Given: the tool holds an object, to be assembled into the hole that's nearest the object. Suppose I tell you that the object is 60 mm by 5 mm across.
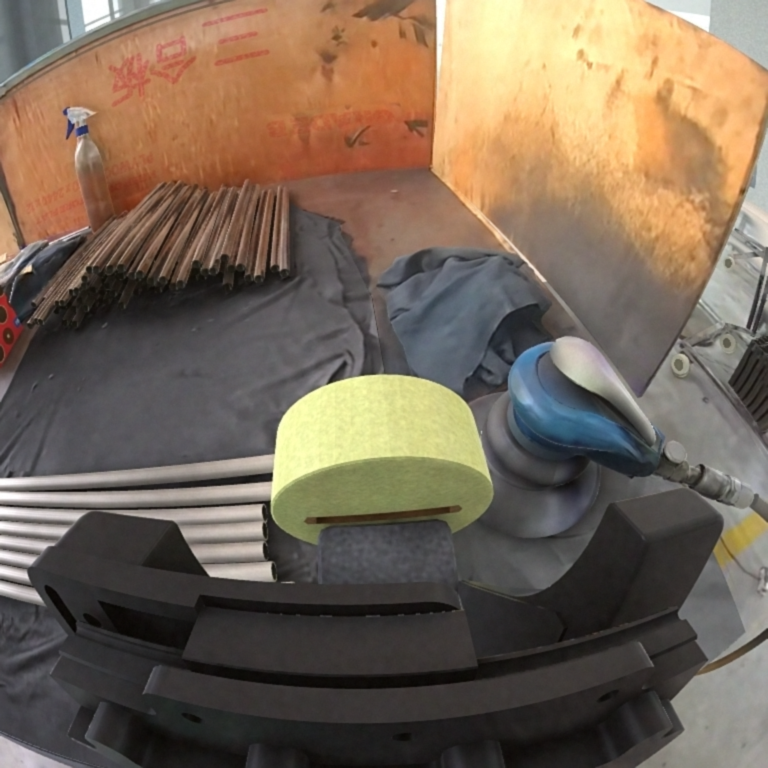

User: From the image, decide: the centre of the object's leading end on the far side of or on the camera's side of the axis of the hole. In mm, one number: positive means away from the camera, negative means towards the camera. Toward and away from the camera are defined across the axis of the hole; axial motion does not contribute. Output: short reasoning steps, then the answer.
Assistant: Leading end at (383, 522), hole at (383, 516)
Gap along the axis ≈ 0.6 mm
Pushed straight in, it lands at (383, 521)
Its miss has a component of 5.3 px away from the camera
Scale that way ≈ 0.85 px/mm
Offset = 5.3 / 0.85 = 6.2 mm
Final answer: 6.2
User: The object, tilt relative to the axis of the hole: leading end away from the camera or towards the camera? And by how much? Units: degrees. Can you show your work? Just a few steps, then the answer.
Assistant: Leading end at (383, 522)
20 mm back along its center line: (387, 565)
If it were straight, that would be at (387, 564)
The difference has a component of 1.1 px away from the camera
At about 0.61 px/mm, that's 1.1 / 0.61 = 1.8 mm
Its tail end leans asin(1.8 / 20) = 5° that way, so its leading end points towards the camera
Final answer: towards, 5 deg
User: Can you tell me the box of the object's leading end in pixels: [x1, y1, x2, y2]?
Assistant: [322, 517, 444, 526]
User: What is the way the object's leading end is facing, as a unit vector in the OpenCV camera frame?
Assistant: [-0.07, -0.79, 0.61]
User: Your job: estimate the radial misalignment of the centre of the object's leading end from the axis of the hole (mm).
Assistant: 6.2 mm
